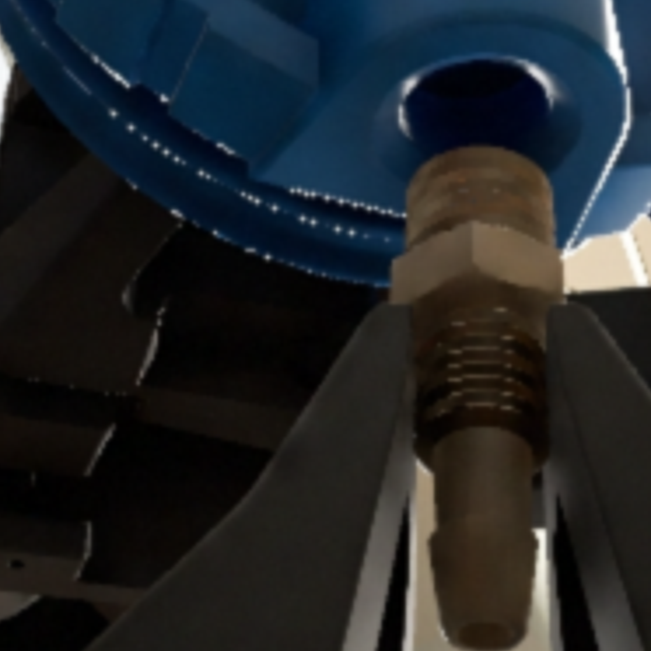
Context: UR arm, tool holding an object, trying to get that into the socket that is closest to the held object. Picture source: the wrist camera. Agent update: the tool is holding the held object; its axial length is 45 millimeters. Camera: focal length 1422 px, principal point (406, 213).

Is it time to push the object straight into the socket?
No. Tilt the object's rear end 4 degrees to the right and 6 degrees away from the viewer, pivoting on its leading end. Shift the object 5.3 mm toward the viewer. Then guide it straight in.
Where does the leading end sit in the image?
(479, 194)
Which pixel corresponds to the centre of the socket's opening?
(476, 129)
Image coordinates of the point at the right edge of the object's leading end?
(552, 190)
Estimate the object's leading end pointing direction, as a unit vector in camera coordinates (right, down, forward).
[0.03, -0.70, 0.71]
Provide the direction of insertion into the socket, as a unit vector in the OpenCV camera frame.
[-0.04, -0.77, 0.64]
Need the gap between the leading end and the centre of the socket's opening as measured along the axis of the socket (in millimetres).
3.3 mm
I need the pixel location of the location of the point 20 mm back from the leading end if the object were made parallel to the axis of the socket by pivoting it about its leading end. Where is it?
(497, 377)
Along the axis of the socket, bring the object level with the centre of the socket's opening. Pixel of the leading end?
(476, 168)
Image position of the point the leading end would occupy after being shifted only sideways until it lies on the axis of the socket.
(479, 156)
